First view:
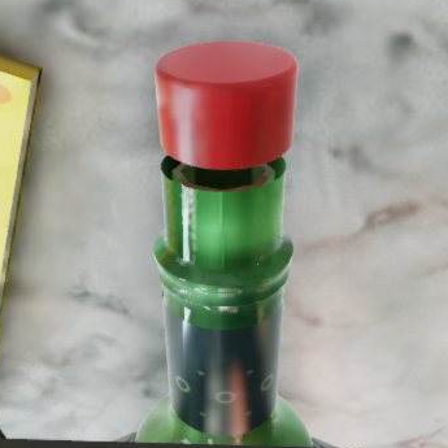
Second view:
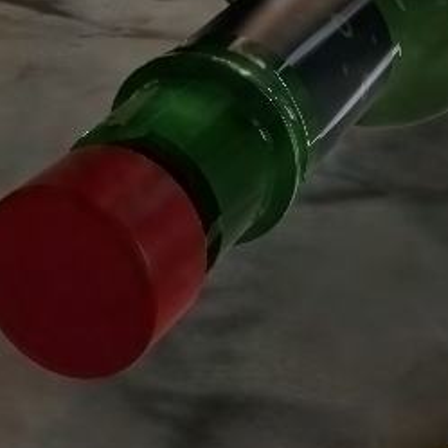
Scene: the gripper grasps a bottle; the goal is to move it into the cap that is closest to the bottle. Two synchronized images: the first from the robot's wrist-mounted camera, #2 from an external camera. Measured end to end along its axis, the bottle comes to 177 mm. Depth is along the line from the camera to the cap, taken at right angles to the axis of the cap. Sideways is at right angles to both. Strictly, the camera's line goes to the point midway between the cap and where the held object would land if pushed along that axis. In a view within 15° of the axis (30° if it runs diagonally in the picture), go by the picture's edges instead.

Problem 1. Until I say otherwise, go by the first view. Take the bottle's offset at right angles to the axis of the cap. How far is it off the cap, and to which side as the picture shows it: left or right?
1 mm to the left
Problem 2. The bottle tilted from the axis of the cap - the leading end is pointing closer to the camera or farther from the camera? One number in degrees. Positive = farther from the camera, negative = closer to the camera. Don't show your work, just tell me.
4.2
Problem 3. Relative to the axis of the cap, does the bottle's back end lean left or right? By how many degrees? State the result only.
0.6° left
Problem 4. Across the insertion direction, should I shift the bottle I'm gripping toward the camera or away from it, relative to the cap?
I should shift it away from the camera.
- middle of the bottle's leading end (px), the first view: [223, 163]
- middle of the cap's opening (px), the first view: [226, 138]
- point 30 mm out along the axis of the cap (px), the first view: [227, 269]
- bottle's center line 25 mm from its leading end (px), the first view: [223, 277]
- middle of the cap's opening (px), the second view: [118, 237]
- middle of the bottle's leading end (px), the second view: [138, 209]
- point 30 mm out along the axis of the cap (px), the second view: [220, 150]
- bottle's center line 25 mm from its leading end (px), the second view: [224, 128]
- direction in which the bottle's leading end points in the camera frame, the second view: [-0.49, 0.29, -0.82]
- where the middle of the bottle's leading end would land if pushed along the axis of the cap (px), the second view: [123, 222]
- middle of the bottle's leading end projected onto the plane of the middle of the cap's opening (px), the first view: [222, 143]
